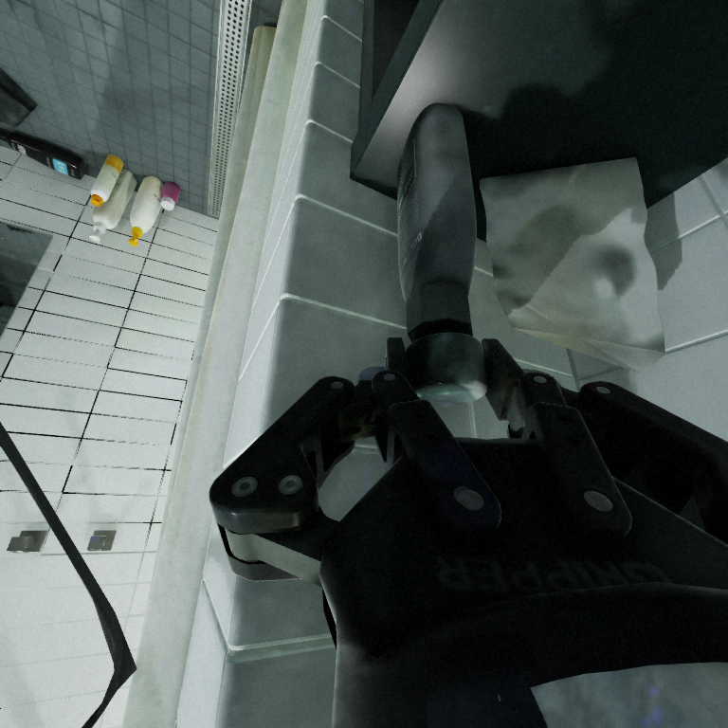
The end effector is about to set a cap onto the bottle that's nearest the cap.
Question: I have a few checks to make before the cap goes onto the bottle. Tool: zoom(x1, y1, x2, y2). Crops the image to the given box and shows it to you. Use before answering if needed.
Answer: zoom(360, 260, 490, 390)
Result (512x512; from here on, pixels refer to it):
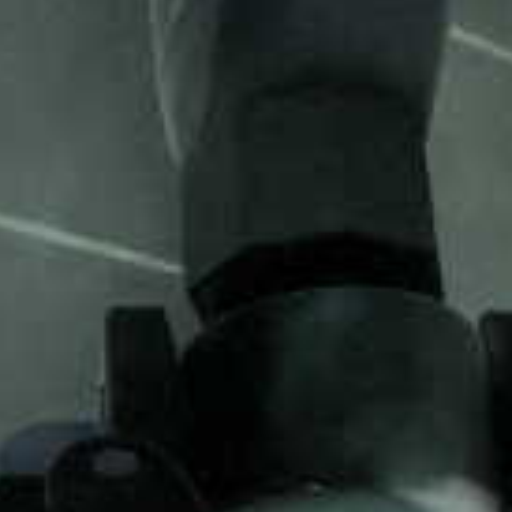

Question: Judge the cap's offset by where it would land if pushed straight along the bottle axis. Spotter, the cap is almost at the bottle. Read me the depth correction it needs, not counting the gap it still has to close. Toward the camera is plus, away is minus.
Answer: +1.5 mm

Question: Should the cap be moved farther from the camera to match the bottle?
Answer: No

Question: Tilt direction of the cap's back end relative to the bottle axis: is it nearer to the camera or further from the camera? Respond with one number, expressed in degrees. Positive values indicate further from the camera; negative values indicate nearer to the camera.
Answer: 1
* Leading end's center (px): [323, 351]
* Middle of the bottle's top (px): [317, 298]
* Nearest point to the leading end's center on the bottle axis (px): [321, 346]
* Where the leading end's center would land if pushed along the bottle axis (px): [319, 303]
